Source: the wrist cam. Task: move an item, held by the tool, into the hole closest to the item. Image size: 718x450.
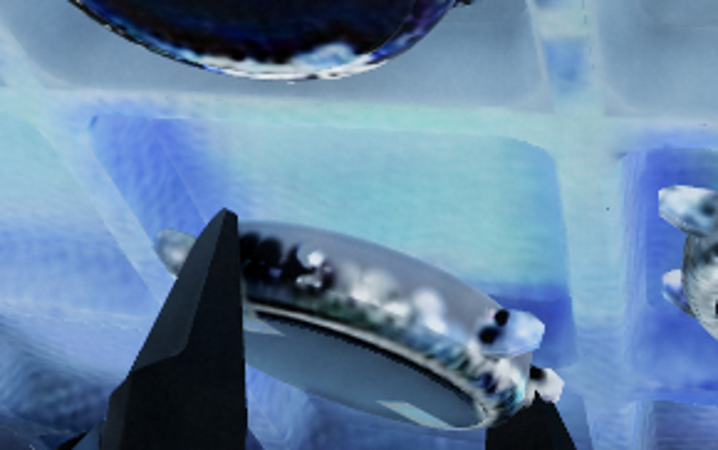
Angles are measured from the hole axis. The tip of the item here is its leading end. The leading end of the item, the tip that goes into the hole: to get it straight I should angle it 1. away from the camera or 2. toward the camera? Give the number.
1

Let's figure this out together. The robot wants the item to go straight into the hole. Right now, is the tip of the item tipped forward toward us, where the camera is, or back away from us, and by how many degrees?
Forward toward us, 8 degrees.

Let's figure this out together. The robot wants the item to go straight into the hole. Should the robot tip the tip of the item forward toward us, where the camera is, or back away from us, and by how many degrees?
Back away from us, 8 degrees.

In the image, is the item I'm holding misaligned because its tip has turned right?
Yes

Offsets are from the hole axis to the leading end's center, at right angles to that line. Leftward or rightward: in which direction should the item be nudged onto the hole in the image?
Leftward

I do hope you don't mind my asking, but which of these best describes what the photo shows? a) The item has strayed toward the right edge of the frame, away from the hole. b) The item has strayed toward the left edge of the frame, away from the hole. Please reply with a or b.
a

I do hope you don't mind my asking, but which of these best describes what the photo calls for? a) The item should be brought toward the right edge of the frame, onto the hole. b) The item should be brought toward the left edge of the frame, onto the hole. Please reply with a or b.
b
